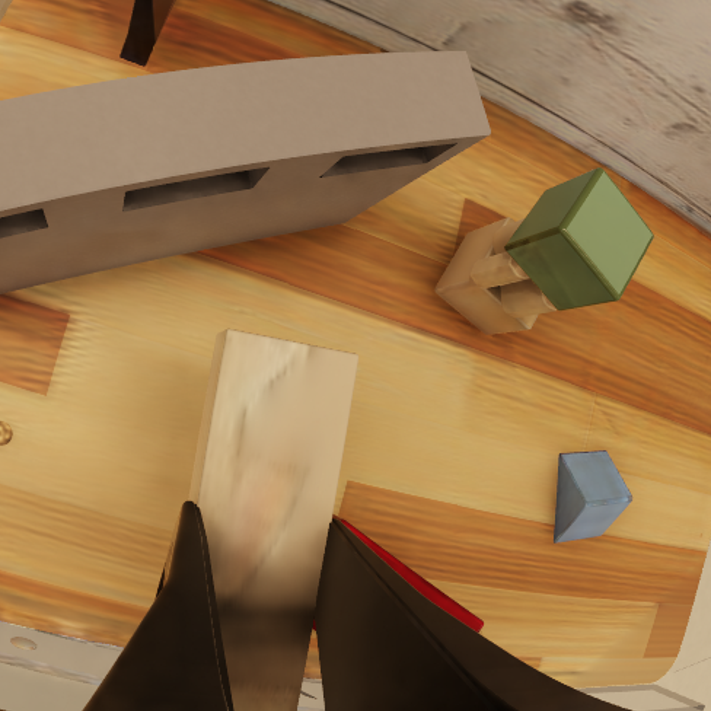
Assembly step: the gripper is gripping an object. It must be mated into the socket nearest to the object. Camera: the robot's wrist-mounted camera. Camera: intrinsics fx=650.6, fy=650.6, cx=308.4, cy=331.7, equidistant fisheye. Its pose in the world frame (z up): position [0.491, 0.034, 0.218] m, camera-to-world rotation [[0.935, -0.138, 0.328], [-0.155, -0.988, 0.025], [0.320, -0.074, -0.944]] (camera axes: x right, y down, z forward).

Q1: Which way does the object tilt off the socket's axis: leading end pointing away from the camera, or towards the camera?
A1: Away

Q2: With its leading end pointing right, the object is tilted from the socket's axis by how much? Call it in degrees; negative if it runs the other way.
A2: 23

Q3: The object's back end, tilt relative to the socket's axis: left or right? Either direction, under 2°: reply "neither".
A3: Left

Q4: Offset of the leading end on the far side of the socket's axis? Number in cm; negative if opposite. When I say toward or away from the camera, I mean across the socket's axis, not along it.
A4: 0.4

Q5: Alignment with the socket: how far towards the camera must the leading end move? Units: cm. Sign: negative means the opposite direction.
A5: 0.4

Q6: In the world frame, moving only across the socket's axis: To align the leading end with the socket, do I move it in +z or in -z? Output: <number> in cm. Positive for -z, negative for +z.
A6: 0.0

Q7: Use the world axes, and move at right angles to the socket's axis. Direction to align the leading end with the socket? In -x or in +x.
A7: -x

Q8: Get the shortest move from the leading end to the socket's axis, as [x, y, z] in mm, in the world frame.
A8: [-12.4, -1.1, 0.4]

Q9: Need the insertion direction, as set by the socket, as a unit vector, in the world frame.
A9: [-0.09, 1.00, 0.00]

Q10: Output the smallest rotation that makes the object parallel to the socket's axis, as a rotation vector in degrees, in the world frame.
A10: [-1, 0, 24]

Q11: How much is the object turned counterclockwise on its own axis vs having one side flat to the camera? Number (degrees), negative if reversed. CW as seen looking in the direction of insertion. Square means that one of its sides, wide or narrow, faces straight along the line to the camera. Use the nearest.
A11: -14

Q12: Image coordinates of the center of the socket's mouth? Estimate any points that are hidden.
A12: (193, 189)

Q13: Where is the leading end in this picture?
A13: (286, 342)

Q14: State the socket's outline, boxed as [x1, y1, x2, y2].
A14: [122, 166, 271, 212]

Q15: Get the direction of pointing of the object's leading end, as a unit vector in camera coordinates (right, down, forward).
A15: [0.17, -0.98, 0.11]

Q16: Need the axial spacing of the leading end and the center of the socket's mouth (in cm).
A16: 3.7 cm

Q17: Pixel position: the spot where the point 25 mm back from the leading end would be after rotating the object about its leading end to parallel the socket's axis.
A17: (313, 453)

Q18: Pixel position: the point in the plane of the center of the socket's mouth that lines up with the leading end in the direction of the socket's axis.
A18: (248, 180)

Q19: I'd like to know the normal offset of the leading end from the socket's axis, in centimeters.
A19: 1.2 cm
